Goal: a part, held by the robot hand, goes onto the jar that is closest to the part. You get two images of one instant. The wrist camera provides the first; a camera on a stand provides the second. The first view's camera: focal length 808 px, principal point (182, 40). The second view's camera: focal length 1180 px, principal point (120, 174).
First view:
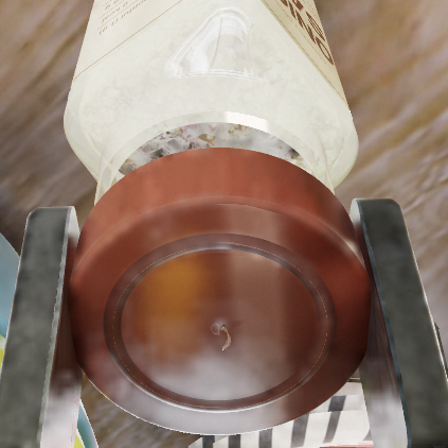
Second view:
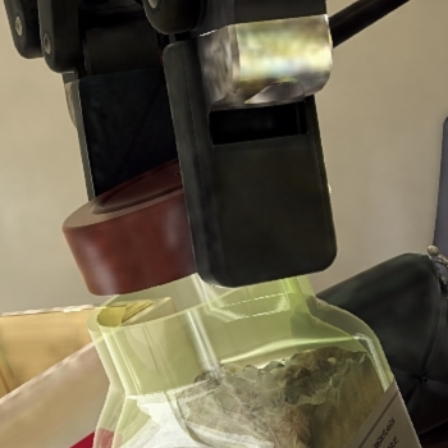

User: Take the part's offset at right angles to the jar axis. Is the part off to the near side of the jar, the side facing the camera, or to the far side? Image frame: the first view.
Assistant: far
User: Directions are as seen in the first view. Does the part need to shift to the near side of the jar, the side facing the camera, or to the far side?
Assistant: near
